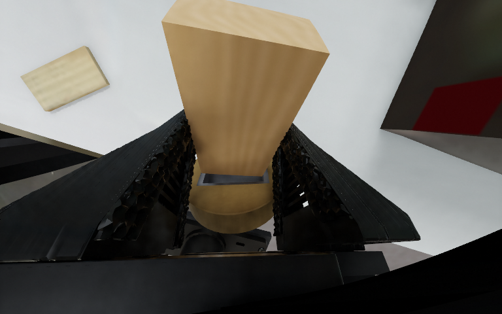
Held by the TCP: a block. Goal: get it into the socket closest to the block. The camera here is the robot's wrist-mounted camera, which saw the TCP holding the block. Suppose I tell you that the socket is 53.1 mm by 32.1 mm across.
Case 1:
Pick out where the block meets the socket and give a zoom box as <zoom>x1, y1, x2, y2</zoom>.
<zoom>100, 0, 330, 230</zoom>
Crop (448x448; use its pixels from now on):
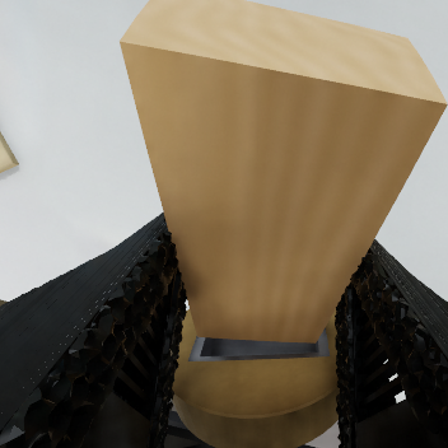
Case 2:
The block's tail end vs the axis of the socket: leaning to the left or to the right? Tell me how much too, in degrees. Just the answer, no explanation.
7° right
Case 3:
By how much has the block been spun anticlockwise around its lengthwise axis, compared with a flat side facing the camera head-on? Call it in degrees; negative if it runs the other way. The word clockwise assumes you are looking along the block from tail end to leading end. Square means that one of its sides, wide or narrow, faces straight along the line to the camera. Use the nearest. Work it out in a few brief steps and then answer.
Across its leading end, its midline runs from [202, 307] to [314, 314]
Square to the camera, that would run from [203, 303] to [314, 317]
So it's rolled about 4° anticlockwise
Final answer: 4
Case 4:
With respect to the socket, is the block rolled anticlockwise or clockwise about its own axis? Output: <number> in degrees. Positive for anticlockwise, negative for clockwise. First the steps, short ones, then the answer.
Across its leading end, its midline runs from [202, 307] to [314, 314]
Matched to the socket, that would run from [202, 306] to [314, 315]
So it's rolled about 1° anticlockwise
Final answer: 1
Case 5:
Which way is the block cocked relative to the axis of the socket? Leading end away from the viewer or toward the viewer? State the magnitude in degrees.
25° away
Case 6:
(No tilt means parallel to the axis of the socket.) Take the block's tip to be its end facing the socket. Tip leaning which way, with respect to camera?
Away from the camera.
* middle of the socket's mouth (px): [261, 331]
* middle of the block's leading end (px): [259, 310]
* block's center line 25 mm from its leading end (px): [264, 278]
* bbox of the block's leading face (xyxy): [197, 279, 316, 344]
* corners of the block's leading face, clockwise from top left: [207, 279], [312, 288], [316, 344], [197, 337]
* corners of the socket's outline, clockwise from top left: [213, 313], [313, 310], [319, 352], [198, 357]
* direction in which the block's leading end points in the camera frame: [-0.16, 0.52, 0.84]
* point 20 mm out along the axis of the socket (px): [258, 297]
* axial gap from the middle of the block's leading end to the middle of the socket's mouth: 12.3 mm
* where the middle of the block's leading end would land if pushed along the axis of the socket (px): [262, 331]
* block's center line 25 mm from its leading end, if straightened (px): [254, 261]
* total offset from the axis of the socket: 0.2 mm
